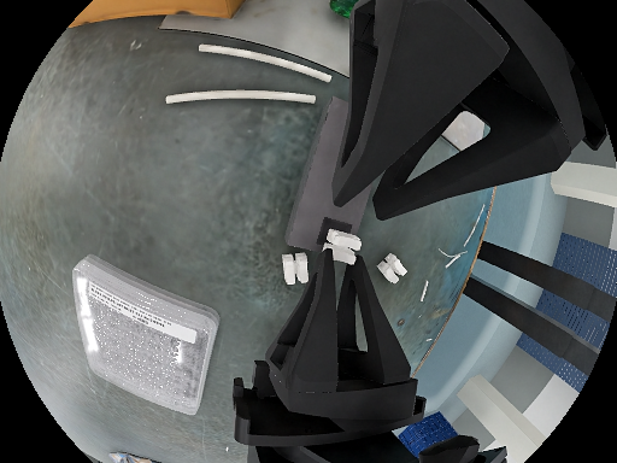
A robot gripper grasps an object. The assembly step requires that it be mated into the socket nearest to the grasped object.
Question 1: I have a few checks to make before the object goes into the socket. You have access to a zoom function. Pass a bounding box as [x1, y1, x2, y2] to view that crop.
[270, 180, 400, 310]
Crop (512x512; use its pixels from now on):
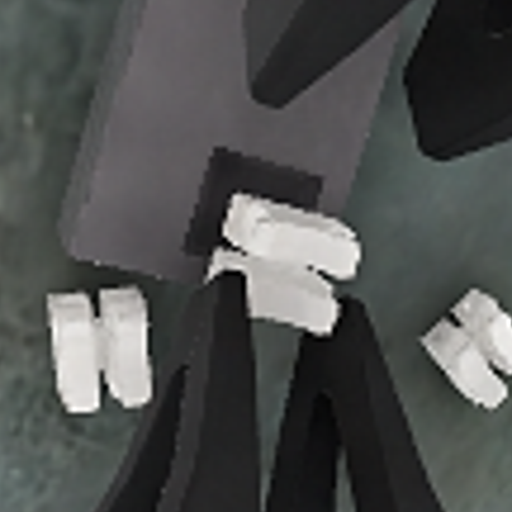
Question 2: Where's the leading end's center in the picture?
(270, 252)
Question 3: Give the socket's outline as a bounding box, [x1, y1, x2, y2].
[180, 145, 325, 278]
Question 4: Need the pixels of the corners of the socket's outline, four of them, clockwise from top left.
(214, 145), (325, 177), (292, 278), (180, 252)
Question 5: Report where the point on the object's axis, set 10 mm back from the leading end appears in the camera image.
(290, 272)
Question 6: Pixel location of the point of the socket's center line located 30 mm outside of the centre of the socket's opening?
(323, 267)
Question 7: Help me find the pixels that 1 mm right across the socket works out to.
5.6
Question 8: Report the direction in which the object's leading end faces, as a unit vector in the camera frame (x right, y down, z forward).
[-0.19, -0.25, 0.95]
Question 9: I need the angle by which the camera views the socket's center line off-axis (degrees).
23°
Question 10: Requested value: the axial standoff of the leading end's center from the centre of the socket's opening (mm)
3 mm
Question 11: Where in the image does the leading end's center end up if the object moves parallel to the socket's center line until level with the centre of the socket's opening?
(265, 248)
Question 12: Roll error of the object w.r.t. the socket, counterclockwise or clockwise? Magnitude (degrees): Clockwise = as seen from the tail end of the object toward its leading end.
0°
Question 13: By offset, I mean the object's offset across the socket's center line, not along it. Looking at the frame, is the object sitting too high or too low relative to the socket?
Too low
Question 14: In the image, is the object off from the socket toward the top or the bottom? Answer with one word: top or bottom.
bottom
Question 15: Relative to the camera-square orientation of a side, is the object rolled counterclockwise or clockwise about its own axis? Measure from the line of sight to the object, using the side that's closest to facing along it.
counterclockwise
